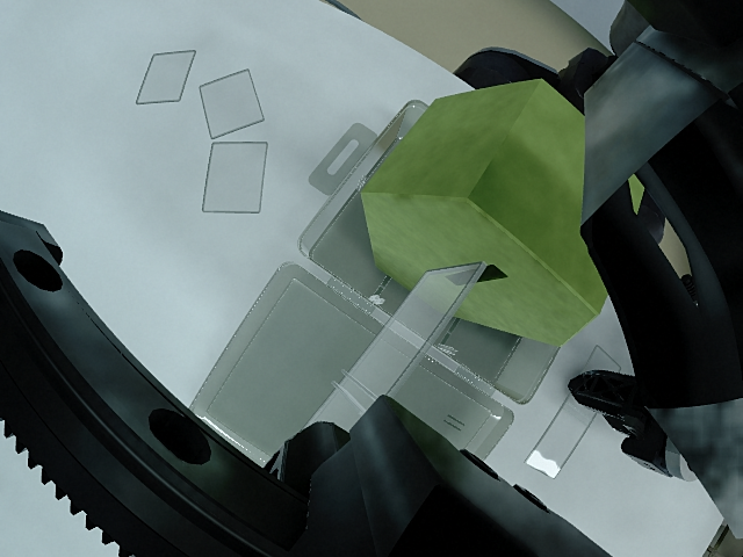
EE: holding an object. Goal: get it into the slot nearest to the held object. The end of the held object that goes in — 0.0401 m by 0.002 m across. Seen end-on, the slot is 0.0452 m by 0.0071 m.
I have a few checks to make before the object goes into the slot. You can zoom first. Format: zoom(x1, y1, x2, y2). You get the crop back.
zoom(270, 140, 620, 490)
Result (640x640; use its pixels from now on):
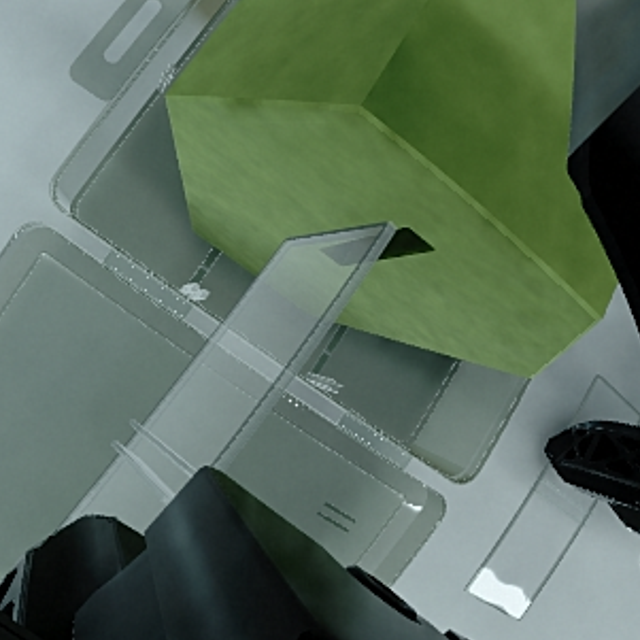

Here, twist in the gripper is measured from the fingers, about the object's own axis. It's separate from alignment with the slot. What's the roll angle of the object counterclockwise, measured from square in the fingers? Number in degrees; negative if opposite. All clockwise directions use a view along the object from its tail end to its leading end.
-8

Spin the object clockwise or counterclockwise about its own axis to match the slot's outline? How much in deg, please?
8° counterclockwise

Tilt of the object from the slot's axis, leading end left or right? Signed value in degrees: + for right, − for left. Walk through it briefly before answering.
Leading end at (334, 233)
50 mm back along its center line: (175, 445)
If it were straight, that would be at (187, 452)
The difference has a component of 13.3 px left
At about 5.51 px/mm, that's 13.3 / 5.51 = 2.4 mm
Its tail end leans asin(2.4 / 50) = 3° that way, so its leading end points right
So: 3

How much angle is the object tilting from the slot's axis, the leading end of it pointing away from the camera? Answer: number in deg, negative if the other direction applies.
6

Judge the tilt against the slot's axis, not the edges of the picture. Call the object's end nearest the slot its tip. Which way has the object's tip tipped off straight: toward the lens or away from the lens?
Away from the lens, by 6°.

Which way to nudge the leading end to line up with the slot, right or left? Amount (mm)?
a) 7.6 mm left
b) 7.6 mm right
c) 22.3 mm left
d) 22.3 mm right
b

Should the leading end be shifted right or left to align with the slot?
right

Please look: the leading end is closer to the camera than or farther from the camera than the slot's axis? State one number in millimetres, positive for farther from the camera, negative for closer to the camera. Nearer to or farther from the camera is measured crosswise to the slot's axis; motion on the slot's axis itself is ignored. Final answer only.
-7.0

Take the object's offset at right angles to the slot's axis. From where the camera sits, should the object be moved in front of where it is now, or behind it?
behind

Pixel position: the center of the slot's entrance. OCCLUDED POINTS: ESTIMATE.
(369, 249)

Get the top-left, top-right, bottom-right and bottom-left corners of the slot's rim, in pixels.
(318, 249), (407, 226), (437, 250), (341, 266)

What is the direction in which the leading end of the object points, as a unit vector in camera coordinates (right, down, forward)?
[0.61, -0.76, 0.23]

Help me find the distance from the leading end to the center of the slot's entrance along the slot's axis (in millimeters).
3.3

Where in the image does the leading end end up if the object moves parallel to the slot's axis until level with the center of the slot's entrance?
(342, 220)
